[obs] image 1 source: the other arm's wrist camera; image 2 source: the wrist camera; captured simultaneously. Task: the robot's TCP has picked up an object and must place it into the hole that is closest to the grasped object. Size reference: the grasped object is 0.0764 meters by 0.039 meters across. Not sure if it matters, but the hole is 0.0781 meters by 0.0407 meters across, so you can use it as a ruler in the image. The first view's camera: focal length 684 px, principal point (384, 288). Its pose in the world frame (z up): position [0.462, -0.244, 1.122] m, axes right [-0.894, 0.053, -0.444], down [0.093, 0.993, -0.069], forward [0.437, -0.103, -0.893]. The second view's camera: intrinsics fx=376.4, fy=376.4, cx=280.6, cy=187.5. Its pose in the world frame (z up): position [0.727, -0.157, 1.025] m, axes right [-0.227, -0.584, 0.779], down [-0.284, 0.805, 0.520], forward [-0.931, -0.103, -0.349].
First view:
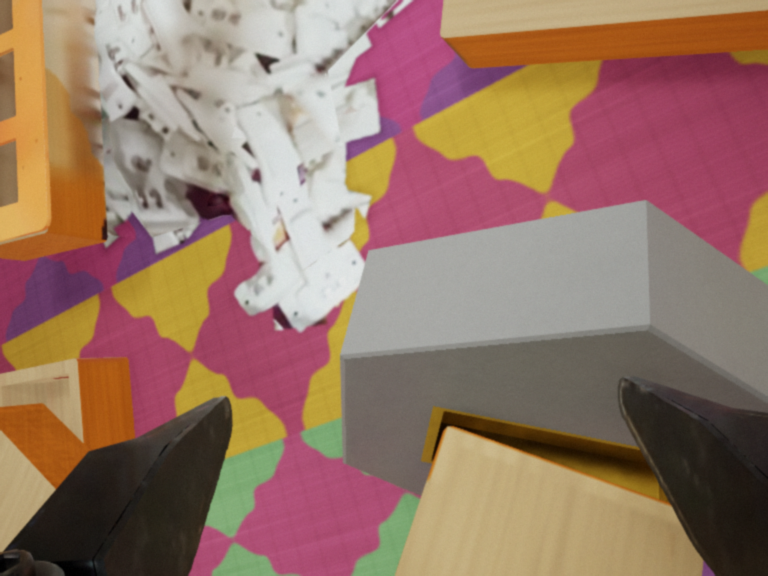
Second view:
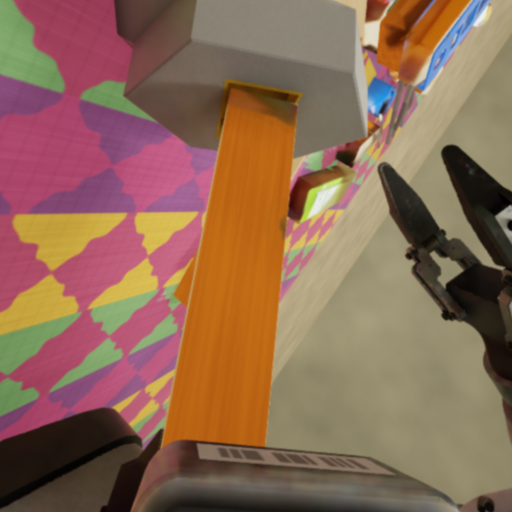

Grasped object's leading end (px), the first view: (556, 487)
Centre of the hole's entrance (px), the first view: (558, 462)
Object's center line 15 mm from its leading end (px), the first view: (545, 534)
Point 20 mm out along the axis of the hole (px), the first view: (554, 525)
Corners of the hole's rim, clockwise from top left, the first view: (443, 410), (711, 464), (659, 508), (430, 461)
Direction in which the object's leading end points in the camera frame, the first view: [0.34, -0.80, 0.50]
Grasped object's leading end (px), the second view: (253, 130)
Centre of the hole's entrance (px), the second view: (253, 118)
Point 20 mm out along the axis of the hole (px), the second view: (250, 146)
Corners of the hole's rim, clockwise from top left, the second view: (228, 82), (299, 95), (271, 144), (217, 136)
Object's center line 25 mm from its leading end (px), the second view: (247, 163)
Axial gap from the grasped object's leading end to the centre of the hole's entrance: 8 mm
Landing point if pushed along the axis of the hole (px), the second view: (254, 118)
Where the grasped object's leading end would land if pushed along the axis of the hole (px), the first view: (558, 461)
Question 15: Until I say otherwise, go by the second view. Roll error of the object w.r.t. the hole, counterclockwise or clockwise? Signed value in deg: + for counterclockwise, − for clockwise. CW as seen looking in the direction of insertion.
0
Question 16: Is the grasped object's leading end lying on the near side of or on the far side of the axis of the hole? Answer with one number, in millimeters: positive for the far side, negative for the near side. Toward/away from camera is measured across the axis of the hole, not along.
0
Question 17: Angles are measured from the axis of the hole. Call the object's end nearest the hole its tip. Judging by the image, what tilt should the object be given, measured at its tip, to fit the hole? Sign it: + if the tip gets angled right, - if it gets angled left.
-3°
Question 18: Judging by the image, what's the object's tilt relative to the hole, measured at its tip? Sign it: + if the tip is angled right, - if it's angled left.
3°
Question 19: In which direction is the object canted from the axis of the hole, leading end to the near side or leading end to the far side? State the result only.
Far side
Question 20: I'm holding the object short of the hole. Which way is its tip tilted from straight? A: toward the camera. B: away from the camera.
B
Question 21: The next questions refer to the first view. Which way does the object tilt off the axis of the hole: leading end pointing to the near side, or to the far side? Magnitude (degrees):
2° to the near side
